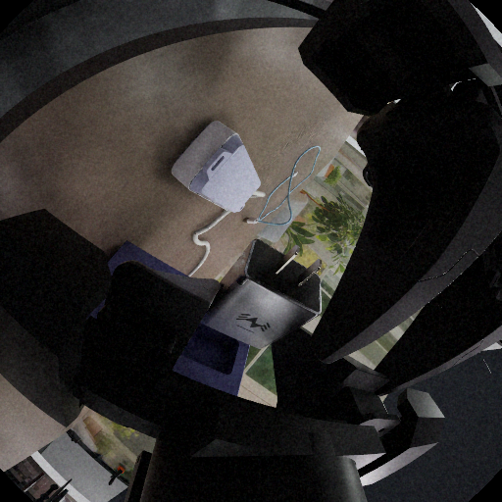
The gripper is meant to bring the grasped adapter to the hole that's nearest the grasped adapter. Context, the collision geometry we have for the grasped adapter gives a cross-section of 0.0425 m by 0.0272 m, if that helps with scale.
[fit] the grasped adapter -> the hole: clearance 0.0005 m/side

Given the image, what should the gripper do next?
Shift the grasped adapter 8.9 mm left and 10.9 mm down in the image. Then guide it straight in.

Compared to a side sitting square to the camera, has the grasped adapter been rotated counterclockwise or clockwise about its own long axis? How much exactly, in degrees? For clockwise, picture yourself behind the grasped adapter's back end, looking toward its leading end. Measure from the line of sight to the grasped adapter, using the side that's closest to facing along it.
Counterclockwise, 29°
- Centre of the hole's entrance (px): x=207, y=346
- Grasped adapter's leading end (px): x=237, y=319
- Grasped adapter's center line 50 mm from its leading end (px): x=285, y=277
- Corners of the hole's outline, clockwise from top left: x=186, y=315, x=240, y=341, x=230, y=376, x=170, y=349
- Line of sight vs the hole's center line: 26°
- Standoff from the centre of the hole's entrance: 27.7 mm
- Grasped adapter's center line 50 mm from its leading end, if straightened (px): x=284, y=276
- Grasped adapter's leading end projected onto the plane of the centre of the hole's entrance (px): x=220, y=334
